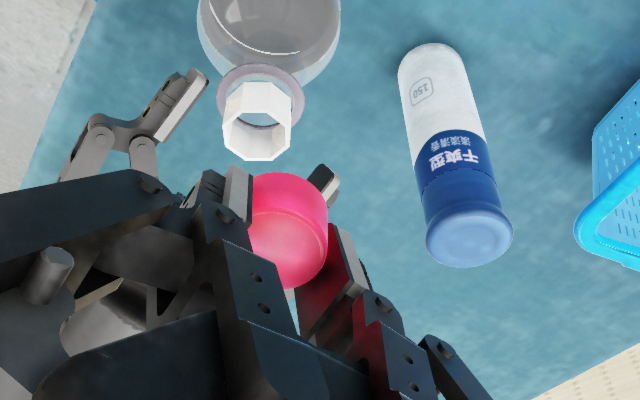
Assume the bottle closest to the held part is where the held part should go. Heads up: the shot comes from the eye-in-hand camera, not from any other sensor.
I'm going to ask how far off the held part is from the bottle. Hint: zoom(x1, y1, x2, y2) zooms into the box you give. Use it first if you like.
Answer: zoom(160, 20, 430, 290)
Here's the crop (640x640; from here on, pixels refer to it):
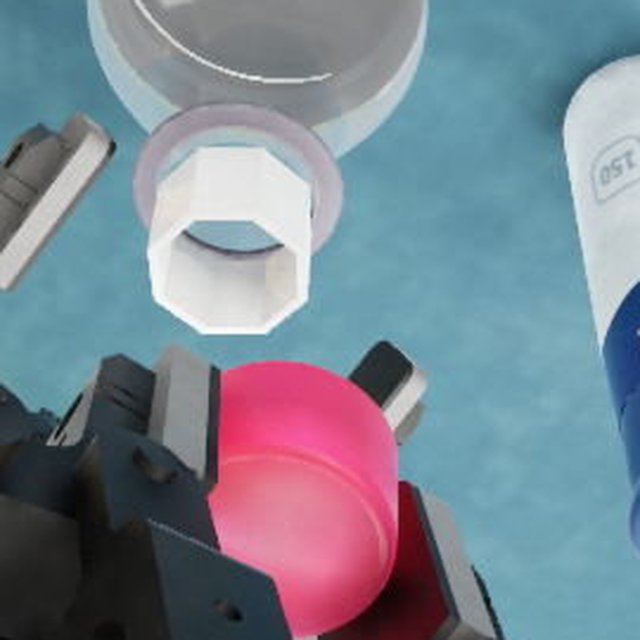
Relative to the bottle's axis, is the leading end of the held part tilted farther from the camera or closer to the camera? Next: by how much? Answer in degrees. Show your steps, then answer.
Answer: If it were straight, the held part would be seen about 47° from end-on
It's seen about 33° from end-on
Its rear end leans 47 - 33 = 14° closer to the camera, so its leading end points farther from the camera
So: farther, 14°
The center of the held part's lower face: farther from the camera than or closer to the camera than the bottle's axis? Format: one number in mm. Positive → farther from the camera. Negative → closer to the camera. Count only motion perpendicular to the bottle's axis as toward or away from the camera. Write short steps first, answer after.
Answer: Leading end at (282, 461), bottle at (228, 275)
Gap along the axis ≈ 36.1 mm
Pushed straight on, it lands at (294, 282)
Its miss has a component of 1.1 px farther from the camera
Scale that way ≈ 5.28 px/mm
Offset = 1.1 / 5.28 = 0.2 mm
So: 0.2
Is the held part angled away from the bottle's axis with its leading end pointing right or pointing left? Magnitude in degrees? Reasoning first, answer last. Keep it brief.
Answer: Leading end at (282, 461)
10 mm back along its center line: (276, 505)
If it were straight, that would be at (278, 520)
The difference has a component of 4.0 px left
At about 8.09 px/mm, that's 4.0 / 8.09 = 0.5 mm
Its rear end leans asin(0.5 / 10) = 3° that way, so its leading end points right
So: right, 3°
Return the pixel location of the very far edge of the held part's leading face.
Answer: (271, 553)
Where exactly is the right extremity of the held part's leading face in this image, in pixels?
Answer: (397, 474)
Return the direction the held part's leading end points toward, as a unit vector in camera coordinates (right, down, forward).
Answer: [0.02, -0.52, 0.85]
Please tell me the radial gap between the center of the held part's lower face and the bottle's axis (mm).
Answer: 9.6 mm
